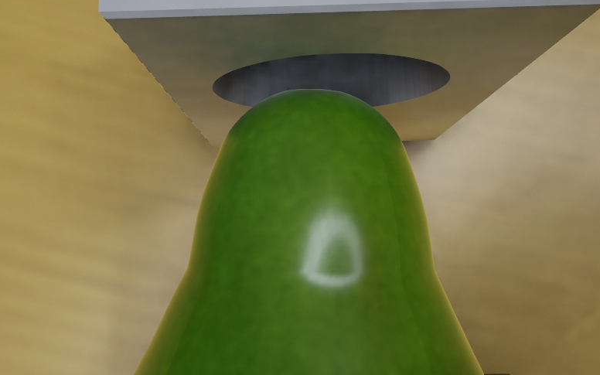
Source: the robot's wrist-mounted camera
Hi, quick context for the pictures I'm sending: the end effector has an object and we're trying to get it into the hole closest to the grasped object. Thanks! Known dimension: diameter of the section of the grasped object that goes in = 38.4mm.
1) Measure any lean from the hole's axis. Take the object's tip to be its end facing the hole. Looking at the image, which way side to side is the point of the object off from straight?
Right

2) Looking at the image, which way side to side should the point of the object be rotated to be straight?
Left

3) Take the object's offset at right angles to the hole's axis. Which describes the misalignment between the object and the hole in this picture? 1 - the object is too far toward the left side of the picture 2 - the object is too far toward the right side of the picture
1

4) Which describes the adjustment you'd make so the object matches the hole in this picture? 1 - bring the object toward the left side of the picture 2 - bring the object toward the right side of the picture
2

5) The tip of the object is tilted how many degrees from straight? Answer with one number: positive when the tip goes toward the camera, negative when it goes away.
+6.4°

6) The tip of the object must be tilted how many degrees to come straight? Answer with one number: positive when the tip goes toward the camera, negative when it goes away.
-6.4°

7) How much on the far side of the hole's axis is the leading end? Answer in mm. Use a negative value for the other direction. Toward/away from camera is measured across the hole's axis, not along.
-7.1

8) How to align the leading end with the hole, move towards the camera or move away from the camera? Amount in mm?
Away, 7.1 mm
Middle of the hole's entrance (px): (331, 86)
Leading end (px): (313, 91)
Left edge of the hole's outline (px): (213, 92)
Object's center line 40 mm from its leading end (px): (309, 350)
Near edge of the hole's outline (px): (331, 53)
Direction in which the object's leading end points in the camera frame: [0.01, -1.00, 0.06]
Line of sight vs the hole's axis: 76.5°
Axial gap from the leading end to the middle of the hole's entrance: 2.3 mm
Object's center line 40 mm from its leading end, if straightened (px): (324, 356)
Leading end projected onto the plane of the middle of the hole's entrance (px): (312, 77)
